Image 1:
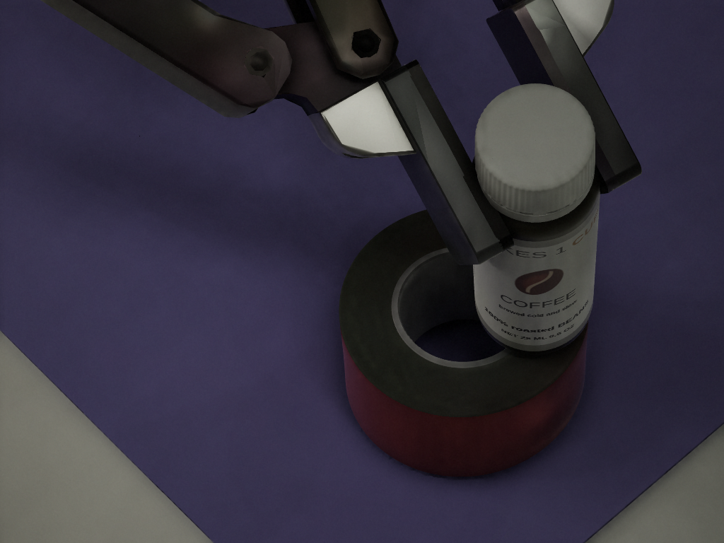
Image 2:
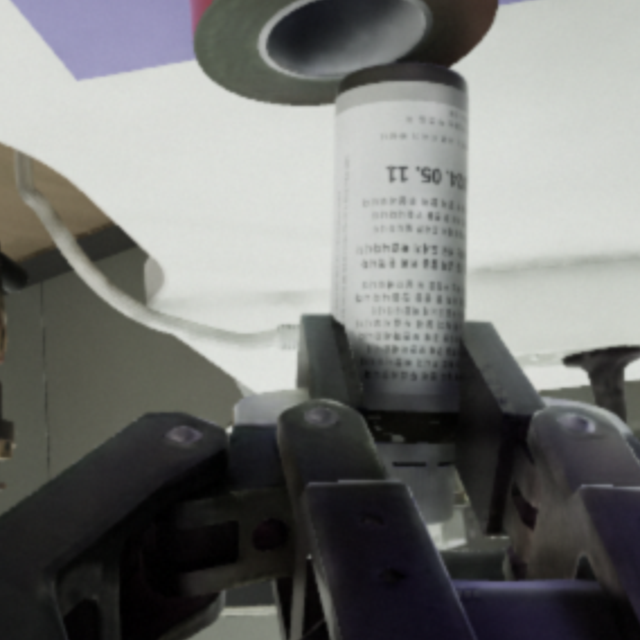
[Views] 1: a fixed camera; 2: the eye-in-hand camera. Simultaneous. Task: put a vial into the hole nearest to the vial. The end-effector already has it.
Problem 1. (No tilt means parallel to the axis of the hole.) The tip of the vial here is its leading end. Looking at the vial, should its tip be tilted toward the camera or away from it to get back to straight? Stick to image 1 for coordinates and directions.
toward
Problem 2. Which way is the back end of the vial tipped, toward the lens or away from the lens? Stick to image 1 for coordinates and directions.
Toward the lens
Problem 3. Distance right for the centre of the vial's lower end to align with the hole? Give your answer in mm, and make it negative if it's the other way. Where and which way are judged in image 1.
-14.3
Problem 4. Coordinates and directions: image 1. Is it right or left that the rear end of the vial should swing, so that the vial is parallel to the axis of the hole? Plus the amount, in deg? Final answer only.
1° right
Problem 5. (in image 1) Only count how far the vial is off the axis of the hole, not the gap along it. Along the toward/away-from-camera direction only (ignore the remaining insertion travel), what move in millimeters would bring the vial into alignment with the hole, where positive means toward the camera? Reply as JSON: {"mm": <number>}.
{"mm": -2.2}
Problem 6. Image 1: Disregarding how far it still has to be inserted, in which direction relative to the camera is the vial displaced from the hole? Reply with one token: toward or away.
toward
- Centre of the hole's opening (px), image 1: x=463, y=305
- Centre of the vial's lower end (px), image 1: x=533, y=303
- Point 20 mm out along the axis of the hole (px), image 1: x=462, y=250
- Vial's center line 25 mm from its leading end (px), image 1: x=534, y=254
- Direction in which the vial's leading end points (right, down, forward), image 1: [0.06, 0.39, 0.92]
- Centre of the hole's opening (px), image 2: x=344, y=37
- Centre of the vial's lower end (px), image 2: x=401, y=82
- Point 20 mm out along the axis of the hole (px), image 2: x=357, y=146
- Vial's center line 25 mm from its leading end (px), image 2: x=398, y=219
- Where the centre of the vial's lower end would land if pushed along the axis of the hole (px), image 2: x=399, y=60
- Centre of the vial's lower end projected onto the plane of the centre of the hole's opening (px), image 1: x=533, y=314
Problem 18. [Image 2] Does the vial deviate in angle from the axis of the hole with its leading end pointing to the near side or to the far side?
Near side
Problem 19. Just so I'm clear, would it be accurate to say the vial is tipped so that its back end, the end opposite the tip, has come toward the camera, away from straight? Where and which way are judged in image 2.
No
